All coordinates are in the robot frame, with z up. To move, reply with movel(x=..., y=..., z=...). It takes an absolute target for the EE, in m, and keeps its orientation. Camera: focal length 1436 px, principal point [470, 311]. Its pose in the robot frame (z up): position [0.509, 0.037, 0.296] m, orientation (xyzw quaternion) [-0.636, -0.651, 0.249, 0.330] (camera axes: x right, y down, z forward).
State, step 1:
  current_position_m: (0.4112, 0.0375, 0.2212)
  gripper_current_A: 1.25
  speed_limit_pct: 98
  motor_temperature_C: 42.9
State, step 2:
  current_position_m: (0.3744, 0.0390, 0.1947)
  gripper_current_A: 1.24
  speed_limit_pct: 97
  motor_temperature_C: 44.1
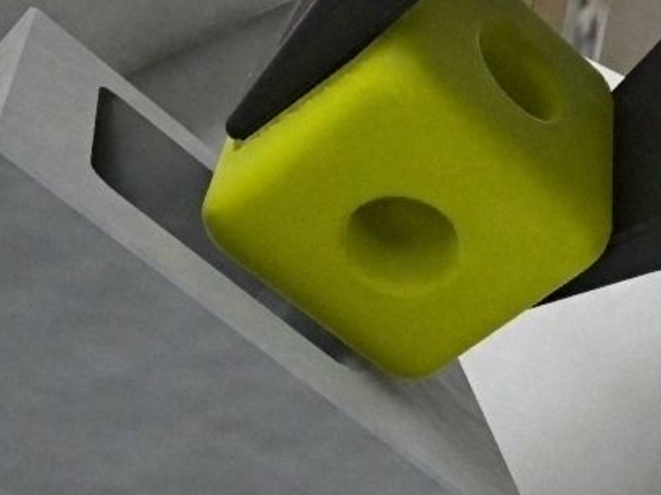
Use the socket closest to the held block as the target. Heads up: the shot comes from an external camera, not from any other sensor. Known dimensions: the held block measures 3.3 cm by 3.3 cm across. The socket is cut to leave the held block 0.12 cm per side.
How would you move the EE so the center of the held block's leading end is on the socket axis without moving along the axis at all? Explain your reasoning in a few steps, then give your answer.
Now at (0.3744, 0.0390, 0.1947)
Move by (0.0021, -0.0081, 0.0080)
x: 0.3744 + 0.0021 = 0.3765
y: 0.0390 - 0.0081 = 0.0309
z: 0.1947 + 0.0080 = 0.2027
Final answer: movel(x=0.3765, y=0.0309, z=0.2027)
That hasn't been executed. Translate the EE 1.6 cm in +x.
movel(x=0.3904, y=0.0390, z=0.1947)
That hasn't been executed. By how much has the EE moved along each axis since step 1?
(-0.0368, 0.0015, -0.0265)
